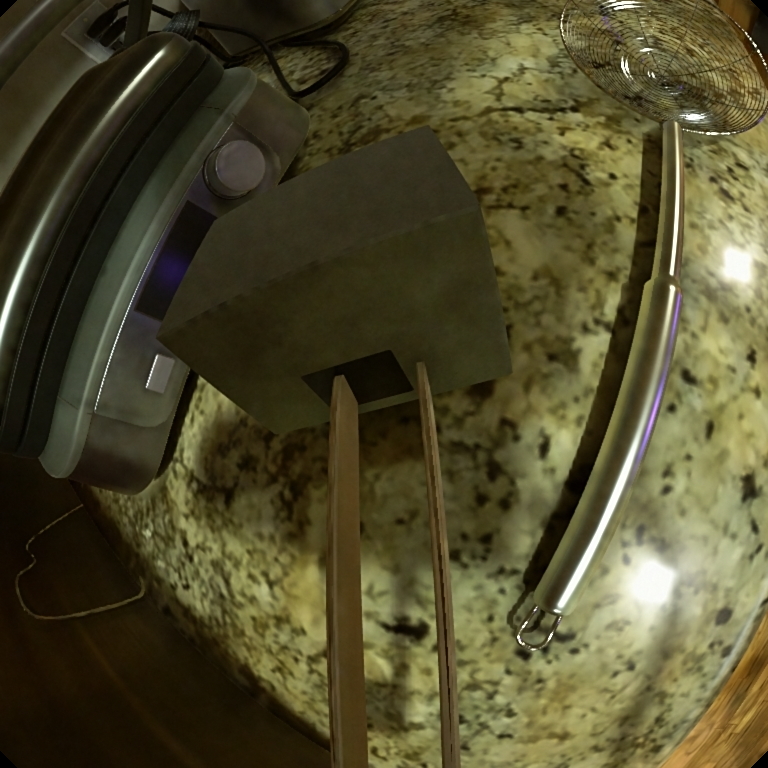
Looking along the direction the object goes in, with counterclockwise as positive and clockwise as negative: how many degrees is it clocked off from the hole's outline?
-9°

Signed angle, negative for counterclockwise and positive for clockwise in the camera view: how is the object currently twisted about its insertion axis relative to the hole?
9°

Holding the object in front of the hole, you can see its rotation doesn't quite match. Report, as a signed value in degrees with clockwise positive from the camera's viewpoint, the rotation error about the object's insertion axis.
+9 degrees

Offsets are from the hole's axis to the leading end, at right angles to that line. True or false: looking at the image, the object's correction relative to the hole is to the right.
False

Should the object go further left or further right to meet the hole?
left

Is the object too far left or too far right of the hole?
right
